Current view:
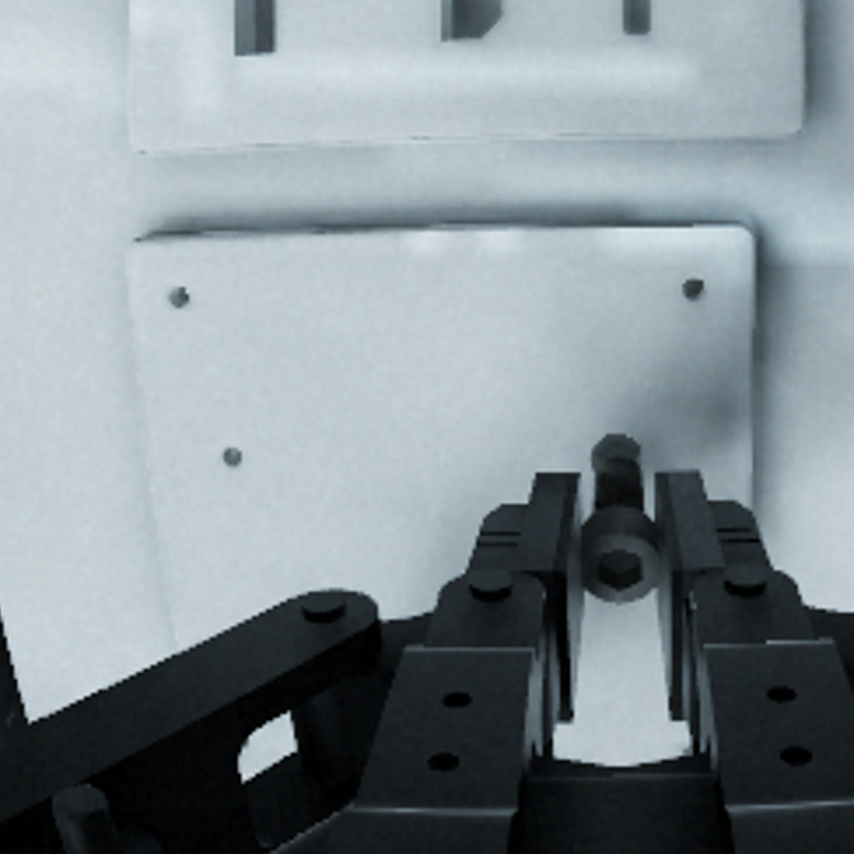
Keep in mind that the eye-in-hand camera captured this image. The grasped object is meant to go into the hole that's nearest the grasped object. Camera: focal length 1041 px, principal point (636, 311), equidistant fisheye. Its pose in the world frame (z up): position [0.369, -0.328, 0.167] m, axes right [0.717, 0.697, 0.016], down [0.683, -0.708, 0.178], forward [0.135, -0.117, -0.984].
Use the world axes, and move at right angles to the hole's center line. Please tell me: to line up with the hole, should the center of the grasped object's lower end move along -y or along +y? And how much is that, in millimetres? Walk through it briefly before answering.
Move right ≈ -0.3 mm, along [0.72, 0.69, 0.00]
Move to the far side ≈ -2.0 mm, along [0.69, -0.72, 0.00]
y: -0.3 × 0.69 + -2.0 × -0.72 = 1.2 mm
Final answer: 1.2 mm +y
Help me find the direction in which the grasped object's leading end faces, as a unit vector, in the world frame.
[-0.12, 0.12, -0.99]
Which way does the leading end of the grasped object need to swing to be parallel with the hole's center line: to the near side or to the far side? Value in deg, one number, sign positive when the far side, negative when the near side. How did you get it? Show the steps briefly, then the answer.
If it were straight, the grasped object would be seen about 19° from end-on
It's seen about 29° from end-on
Its tail end leans 29 - 19 = 10° to the far side, so its leading end points to the near side
Final answer: +10
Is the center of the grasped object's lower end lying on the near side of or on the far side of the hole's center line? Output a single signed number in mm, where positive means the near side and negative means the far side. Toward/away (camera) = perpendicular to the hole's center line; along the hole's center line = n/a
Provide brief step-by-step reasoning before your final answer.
Leading end at (618, 476), hole at (617, 459)
Gap along the axis ≈ 3.3 mm
Pushed straight in, it lands at (618, 469)
Its miss has a component of 10.7 px to the far side
Scale that way ≈ 5.49 px/mm
Offset = 10.7 / 5.49 = 1.9 mm
Final answer: -1.9
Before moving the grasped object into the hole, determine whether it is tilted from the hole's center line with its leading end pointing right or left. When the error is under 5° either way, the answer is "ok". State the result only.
ok
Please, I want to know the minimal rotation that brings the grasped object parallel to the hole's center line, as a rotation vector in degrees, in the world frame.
[-7, -7, 0]
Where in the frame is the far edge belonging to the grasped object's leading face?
(618, 497)
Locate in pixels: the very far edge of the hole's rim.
(617, 483)
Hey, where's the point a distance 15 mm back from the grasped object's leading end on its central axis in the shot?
(619, 522)
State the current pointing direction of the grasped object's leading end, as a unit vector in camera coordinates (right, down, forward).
[-0.02, -0.34, 0.94]
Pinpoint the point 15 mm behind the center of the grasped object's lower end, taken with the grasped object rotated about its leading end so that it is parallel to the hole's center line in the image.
(618, 507)
